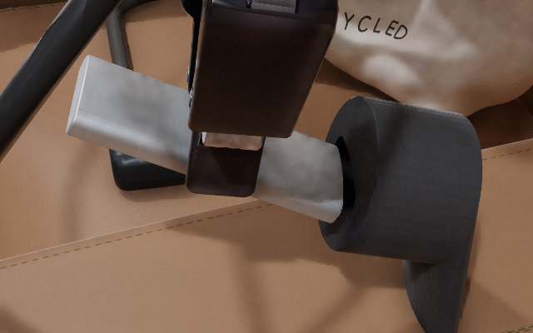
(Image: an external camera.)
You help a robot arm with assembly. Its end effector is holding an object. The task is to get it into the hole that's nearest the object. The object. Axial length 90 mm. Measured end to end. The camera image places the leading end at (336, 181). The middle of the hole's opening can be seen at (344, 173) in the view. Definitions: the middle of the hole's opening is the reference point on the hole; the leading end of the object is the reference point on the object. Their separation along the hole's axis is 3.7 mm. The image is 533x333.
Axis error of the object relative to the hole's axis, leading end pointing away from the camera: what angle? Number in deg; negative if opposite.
2
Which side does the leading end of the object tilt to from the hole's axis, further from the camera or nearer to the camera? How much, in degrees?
2 degrees further
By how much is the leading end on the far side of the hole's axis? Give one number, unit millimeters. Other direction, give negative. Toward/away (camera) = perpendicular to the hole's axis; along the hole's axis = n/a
-3.1
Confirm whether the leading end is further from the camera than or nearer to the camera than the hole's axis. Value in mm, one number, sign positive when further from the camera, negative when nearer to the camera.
-3.1
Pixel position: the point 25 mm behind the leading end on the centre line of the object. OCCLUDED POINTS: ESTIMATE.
(269, 158)
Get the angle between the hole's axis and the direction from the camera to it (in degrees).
69
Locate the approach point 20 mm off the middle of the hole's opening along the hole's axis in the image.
(289, 164)
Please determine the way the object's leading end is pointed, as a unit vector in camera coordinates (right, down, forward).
[0.90, 0.31, 0.31]
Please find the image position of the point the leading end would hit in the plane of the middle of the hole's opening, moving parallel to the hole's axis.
(346, 183)
